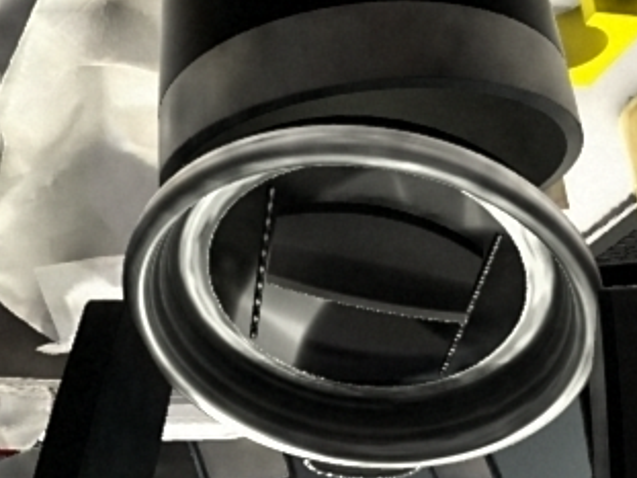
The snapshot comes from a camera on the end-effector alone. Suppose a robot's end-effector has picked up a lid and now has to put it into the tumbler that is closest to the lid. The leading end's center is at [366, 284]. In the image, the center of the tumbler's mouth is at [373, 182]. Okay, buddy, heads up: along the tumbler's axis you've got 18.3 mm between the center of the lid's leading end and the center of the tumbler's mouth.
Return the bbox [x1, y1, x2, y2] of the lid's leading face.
[165, 109, 576, 403]

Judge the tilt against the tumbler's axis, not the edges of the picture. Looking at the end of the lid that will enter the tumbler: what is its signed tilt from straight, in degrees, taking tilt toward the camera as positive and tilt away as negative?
-31°

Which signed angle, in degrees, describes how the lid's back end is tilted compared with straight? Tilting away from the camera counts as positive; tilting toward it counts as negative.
-31°

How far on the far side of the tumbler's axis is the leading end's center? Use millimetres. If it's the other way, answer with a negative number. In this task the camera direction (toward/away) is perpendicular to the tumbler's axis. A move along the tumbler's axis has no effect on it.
-4.6

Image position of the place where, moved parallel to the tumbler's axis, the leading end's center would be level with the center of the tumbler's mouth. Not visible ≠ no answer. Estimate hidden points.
[354, 174]

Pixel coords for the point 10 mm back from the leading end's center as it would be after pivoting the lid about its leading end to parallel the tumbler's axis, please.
[373, 347]

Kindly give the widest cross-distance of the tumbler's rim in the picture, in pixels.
391 px

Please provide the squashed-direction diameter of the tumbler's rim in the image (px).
147 px

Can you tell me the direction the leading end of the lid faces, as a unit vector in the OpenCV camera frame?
[0.12, -0.62, 0.77]

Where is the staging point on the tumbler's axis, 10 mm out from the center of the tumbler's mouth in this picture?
[380, 239]
